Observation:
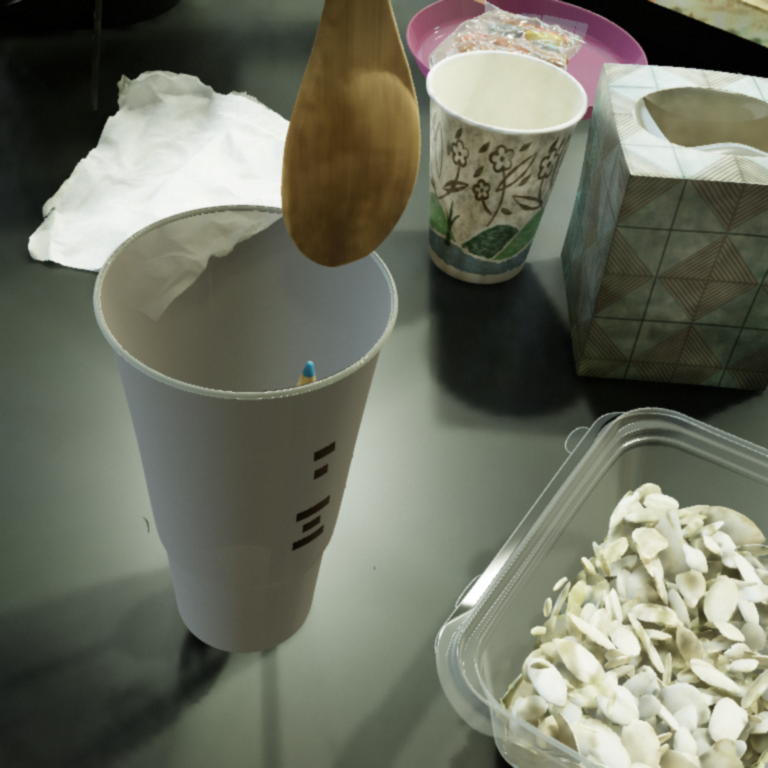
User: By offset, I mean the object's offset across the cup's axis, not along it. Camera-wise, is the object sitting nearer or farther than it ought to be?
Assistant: farther
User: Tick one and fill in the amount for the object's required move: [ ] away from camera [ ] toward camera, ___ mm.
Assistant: Toward camera, 15.1 mm
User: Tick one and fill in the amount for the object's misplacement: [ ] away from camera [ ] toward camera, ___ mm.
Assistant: Away from camera, 15.1 mm
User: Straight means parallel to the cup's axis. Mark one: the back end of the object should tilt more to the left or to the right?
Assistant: right
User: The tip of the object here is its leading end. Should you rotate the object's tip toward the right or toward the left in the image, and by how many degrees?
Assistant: Toward the left, 4°
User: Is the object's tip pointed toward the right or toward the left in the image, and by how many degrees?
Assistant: Toward the right, 4°
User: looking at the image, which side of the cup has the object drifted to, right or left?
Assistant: right
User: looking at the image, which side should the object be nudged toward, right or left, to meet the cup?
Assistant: left
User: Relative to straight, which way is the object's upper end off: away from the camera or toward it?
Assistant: Its upper end is off toward the camera.
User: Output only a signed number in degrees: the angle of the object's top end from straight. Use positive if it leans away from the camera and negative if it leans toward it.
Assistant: -2
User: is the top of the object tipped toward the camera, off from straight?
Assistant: yes
